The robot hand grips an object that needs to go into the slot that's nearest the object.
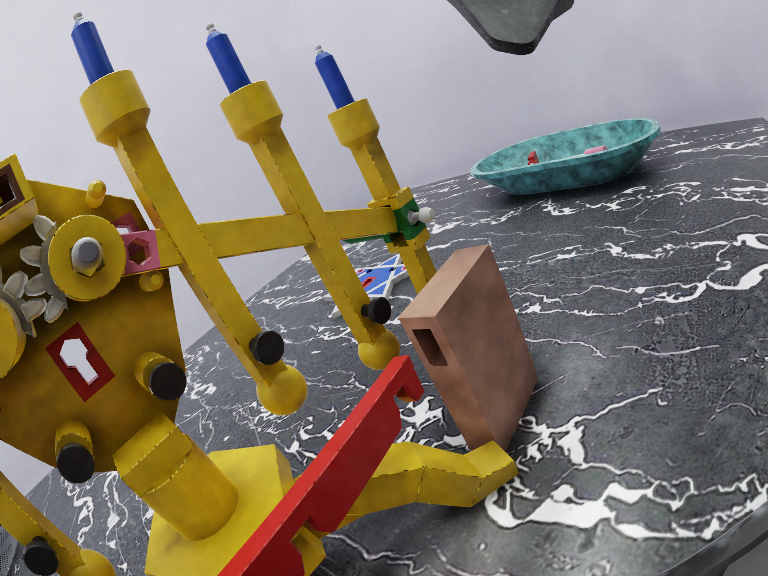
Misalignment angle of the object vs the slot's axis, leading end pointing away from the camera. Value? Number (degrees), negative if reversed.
+13
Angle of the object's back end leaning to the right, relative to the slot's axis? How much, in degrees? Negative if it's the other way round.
+2
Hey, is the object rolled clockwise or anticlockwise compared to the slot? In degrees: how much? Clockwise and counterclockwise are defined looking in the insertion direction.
Anticlockwise, 2°
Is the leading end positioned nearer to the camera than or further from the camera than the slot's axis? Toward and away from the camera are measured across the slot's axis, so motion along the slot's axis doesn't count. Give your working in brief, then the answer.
Leading end at x=410, y=374, slot at x=430, y=348
Gap along the axis ≈ 16.0 mm
Pushed straight in, it lands at x=433, y=342
Its miss has a component of 6.1 px nearer to the camera
Scale that way ≈ 1.7 px/mm
Offset = 6.1 / 1.7 = 3.6 mm
=> Nearer
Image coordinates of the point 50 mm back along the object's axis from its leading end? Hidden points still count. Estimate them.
x=328, y=490
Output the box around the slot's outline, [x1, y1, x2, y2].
[411, 328, 449, 366]
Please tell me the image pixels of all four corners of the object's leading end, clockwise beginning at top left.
x=393, y=356, x=409, y=354, x=426, y=391, x=411, y=392
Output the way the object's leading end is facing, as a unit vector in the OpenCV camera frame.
[0.44, -0.43, 0.79]
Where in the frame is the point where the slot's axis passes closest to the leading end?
x=407, y=379
